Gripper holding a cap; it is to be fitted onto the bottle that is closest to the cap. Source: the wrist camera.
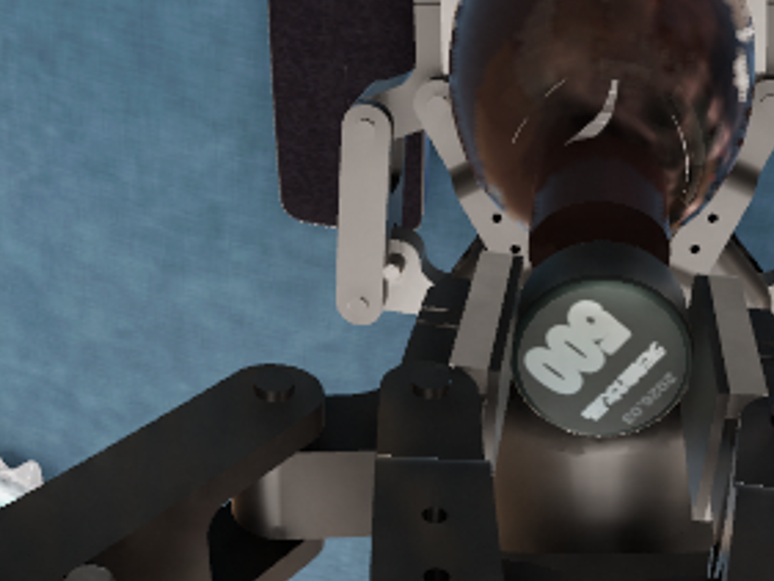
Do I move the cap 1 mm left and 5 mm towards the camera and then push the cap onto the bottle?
Not yet. Tilt the cap's back end 22° away from the camera, pivoting on its leading end. Then make that move, and slide it straight on.

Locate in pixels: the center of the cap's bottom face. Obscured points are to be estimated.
(602, 318)

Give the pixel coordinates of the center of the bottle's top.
(599, 254)

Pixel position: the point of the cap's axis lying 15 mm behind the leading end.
(602, 360)

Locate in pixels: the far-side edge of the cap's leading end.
(601, 392)

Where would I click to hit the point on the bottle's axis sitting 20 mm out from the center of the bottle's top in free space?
(598, 342)

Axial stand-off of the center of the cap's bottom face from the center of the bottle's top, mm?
11 mm

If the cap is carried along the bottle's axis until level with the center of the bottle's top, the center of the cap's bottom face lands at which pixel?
(602, 272)
